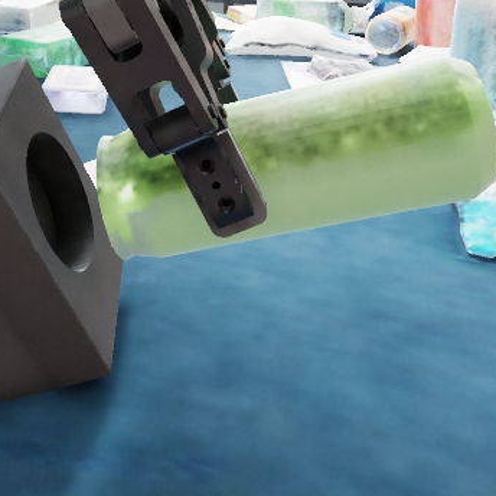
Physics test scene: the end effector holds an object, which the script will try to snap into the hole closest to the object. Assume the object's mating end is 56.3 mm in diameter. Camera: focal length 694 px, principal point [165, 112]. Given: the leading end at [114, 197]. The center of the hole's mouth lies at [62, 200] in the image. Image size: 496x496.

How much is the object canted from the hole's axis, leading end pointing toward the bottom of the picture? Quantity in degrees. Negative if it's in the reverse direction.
-6

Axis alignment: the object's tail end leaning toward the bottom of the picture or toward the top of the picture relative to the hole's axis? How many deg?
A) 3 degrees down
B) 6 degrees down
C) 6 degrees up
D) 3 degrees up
B

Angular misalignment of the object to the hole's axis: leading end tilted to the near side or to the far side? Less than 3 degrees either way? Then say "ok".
ok
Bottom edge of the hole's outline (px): [84, 270]
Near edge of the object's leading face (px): [97, 204]
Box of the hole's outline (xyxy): [26, 131, 94, 271]
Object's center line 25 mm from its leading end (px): [171, 186]
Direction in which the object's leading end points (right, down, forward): [-0.96, 0.22, 0.17]

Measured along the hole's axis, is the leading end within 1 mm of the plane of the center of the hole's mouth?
No
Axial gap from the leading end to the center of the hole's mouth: 21.7 mm
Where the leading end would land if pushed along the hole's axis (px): [68, 212]
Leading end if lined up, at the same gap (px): [109, 185]
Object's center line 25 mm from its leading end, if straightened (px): [169, 179]
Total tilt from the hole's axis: 7 degrees
